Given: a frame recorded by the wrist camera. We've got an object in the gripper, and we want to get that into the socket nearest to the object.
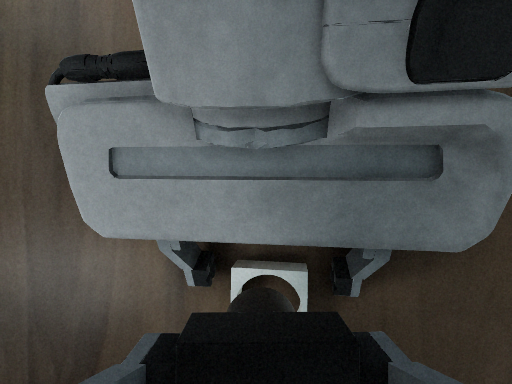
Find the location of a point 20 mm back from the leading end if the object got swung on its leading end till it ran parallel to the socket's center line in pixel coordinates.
(255, 345)
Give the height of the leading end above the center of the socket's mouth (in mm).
31
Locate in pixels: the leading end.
(260, 322)
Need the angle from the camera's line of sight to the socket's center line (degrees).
24
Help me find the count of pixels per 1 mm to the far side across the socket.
1.6
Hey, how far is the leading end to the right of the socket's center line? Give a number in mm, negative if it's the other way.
-2
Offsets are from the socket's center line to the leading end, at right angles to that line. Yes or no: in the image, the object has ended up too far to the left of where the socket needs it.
Yes
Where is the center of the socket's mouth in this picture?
(268, 308)
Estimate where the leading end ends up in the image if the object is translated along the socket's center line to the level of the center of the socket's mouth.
(266, 298)
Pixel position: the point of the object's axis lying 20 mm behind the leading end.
(262, 346)
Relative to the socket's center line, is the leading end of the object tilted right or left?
Left
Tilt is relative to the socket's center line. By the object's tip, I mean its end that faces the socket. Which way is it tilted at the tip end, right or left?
left
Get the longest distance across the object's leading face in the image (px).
72
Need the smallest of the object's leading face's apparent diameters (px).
71
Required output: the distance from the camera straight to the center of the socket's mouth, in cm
17.5 cm
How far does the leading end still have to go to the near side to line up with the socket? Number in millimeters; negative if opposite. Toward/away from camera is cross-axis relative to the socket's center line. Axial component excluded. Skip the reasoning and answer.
-6
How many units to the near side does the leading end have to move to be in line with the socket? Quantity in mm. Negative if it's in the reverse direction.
-6
